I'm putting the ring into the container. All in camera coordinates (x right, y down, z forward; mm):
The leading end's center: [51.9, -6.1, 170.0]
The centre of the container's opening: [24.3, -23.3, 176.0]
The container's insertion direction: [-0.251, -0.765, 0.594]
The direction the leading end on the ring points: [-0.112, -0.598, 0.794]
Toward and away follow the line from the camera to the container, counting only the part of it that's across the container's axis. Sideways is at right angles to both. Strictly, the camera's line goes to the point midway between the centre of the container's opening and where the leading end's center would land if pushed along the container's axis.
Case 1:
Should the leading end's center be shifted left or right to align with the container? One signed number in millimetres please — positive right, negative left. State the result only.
-17.2
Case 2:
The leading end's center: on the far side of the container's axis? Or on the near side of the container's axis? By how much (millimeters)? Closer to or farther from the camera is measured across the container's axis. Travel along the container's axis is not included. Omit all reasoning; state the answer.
Far side, 15.5 mm
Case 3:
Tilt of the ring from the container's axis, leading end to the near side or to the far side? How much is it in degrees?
Far side, 17 degrees
